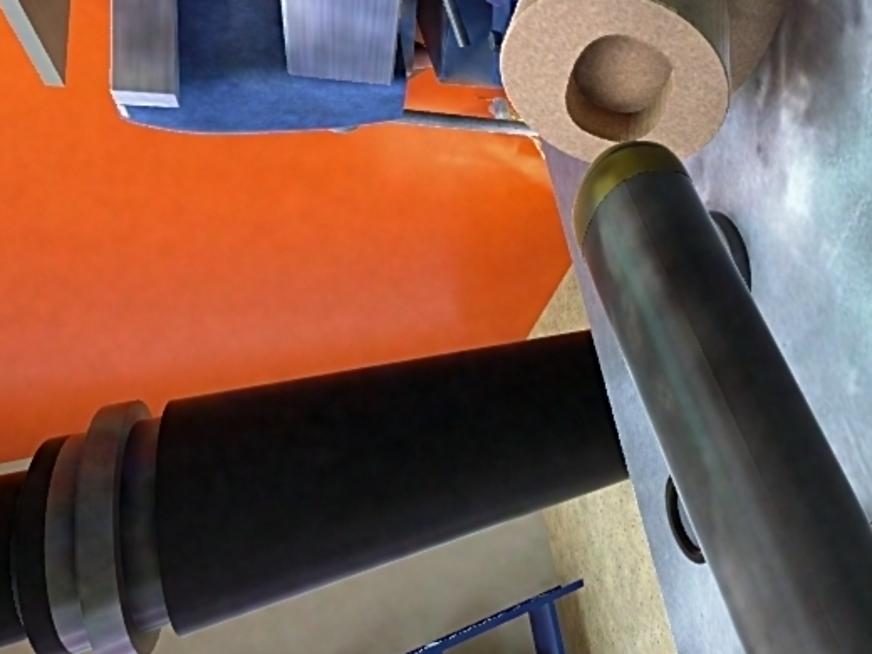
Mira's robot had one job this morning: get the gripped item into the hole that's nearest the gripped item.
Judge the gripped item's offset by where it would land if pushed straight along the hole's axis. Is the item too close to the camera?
No.
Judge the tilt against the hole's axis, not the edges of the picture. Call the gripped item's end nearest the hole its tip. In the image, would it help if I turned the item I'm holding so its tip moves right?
Yes
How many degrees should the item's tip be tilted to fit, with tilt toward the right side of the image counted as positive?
24°
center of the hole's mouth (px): (619, 93)
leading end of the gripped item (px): (621, 185)
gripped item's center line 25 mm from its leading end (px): (663, 277)
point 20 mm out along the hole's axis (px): (610, 151)
